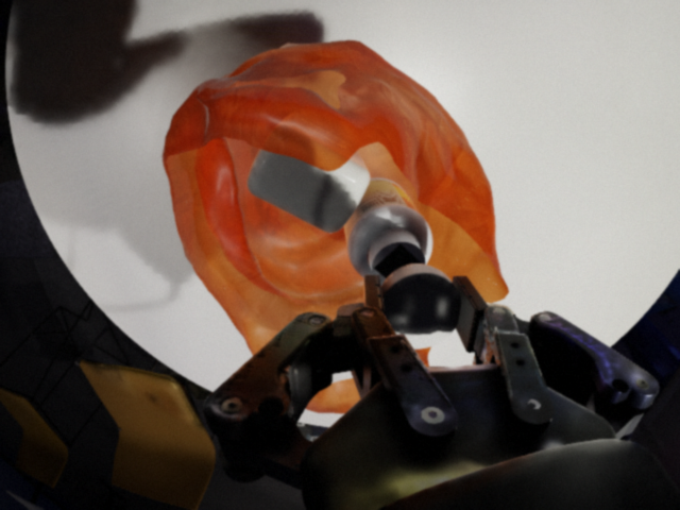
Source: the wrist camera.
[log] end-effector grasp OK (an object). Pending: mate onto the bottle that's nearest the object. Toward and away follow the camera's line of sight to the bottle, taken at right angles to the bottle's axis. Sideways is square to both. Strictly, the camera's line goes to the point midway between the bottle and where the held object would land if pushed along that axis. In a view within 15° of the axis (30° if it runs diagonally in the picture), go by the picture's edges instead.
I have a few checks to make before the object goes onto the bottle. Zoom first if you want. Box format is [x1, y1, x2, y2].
[340, 190, 490, 340]
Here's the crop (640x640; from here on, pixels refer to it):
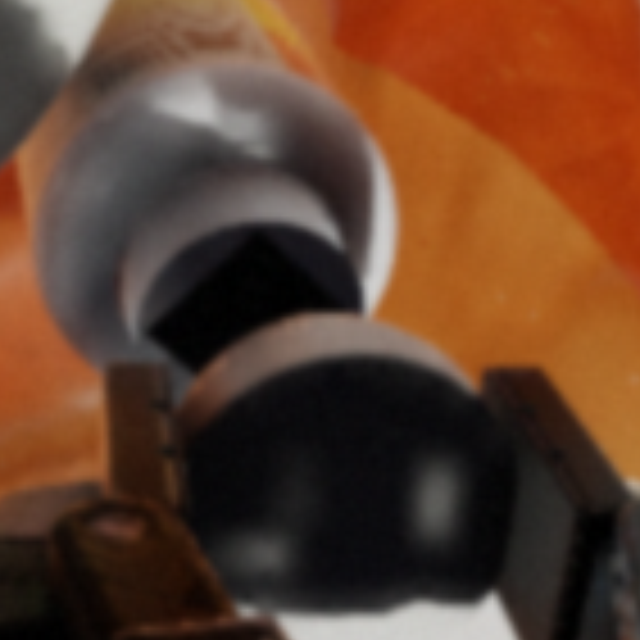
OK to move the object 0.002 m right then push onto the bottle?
Not yet. That move goes the wrong way. Swing the object's back end 12° to the far side, pivoting on its leading end. Move the object 0.002 m left. Then guide it straight on.
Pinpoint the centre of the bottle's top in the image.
(252, 327)
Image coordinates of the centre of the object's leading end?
(320, 461)
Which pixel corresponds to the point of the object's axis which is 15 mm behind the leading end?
(342, 519)
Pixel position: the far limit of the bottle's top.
(288, 416)
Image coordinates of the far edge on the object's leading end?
(368, 584)
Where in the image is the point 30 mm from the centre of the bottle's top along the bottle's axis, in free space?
(302, 455)
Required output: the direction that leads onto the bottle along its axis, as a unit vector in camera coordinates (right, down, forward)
[-0.05, -0.47, 0.88]
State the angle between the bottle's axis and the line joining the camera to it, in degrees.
33°
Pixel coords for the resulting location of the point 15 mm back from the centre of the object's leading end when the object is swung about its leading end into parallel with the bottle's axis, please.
(352, 541)
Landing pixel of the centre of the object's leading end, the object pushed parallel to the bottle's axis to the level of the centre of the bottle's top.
(263, 321)
